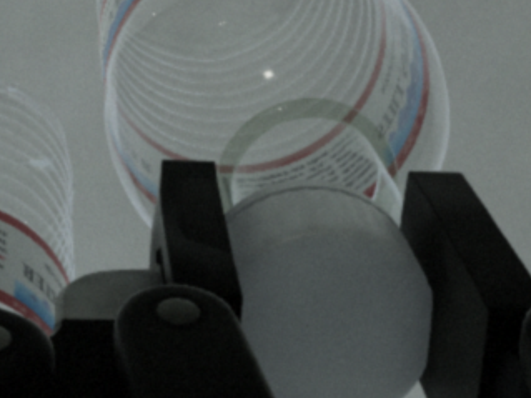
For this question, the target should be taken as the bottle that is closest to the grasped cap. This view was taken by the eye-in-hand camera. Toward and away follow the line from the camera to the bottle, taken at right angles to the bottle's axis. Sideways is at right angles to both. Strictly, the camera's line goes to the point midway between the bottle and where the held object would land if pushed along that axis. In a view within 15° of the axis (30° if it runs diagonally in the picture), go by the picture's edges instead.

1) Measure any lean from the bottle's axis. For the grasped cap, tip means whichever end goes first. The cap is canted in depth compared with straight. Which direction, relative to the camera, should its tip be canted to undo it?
Toward the camera
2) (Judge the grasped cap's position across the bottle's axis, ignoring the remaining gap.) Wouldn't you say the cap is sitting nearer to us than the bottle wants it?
Yes
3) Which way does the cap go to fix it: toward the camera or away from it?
Away from the camera, 8 mm.
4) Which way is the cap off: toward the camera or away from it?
Toward the camera, 8 mm.
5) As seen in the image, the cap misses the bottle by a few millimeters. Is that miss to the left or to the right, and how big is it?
To the left, 6 mm
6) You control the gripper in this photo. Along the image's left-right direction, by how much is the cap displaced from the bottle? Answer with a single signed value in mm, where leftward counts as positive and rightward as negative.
+6 mm
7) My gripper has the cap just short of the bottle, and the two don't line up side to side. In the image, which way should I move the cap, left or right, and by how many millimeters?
Right, 6 mm
